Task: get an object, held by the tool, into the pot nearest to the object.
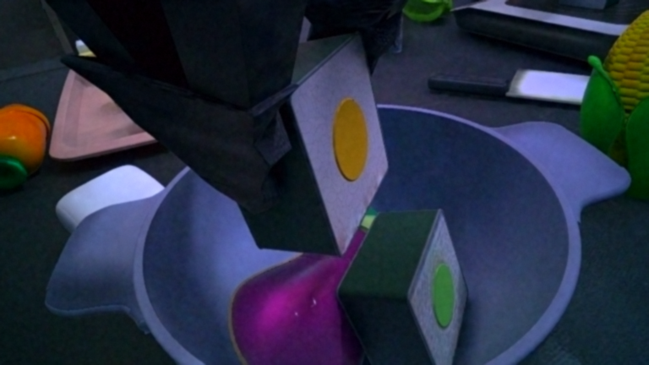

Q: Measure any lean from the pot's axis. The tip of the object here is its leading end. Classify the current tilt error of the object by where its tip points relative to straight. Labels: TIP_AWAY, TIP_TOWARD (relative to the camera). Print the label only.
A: TIP_TOWARD

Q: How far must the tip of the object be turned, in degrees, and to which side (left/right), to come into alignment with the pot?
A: 9 degrees, left

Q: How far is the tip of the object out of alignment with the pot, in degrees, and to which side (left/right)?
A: 9 degrees, right

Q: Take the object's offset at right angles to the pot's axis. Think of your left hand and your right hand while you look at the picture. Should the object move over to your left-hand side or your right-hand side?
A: It should move over to the right-hand side.

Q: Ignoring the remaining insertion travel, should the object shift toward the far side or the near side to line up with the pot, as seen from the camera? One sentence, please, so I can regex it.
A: It should shift toward the far side.

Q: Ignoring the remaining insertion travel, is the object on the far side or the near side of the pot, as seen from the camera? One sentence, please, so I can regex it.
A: It is on the near side.

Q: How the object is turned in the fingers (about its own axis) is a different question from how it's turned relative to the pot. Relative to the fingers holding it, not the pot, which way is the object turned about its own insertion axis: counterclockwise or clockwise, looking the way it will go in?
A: Counterclockwise

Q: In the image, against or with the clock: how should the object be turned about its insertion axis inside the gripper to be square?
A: with the clock
